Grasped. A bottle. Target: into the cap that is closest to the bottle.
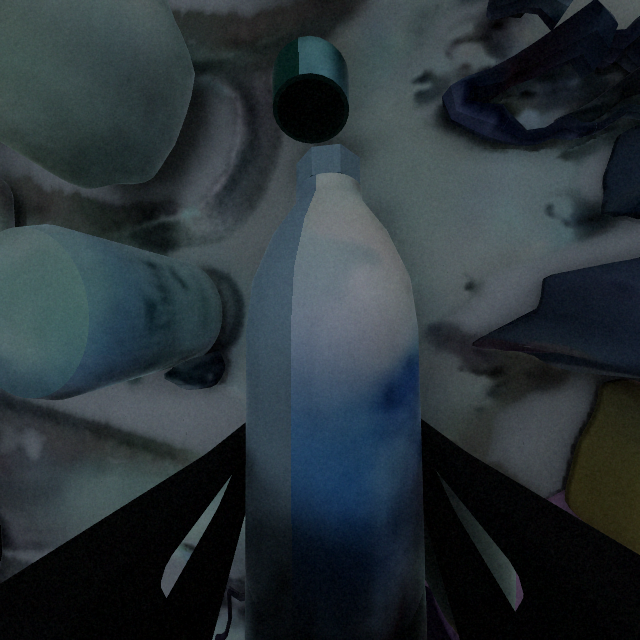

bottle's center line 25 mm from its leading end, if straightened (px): (329, 227)
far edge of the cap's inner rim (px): (312, 141)
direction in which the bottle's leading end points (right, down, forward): [-0.01, -1.00, 0.04]
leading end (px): (328, 170)
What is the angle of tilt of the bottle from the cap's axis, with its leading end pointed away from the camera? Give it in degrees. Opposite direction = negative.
5
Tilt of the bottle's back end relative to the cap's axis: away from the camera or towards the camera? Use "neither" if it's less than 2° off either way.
towards
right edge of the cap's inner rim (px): (344, 114)
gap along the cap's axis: 26.2 mm
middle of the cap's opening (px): (311, 114)
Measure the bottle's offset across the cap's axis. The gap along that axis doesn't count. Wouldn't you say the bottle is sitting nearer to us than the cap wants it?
Yes
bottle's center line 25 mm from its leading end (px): (329, 225)
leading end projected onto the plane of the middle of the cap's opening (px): (328, 109)
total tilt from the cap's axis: 5°
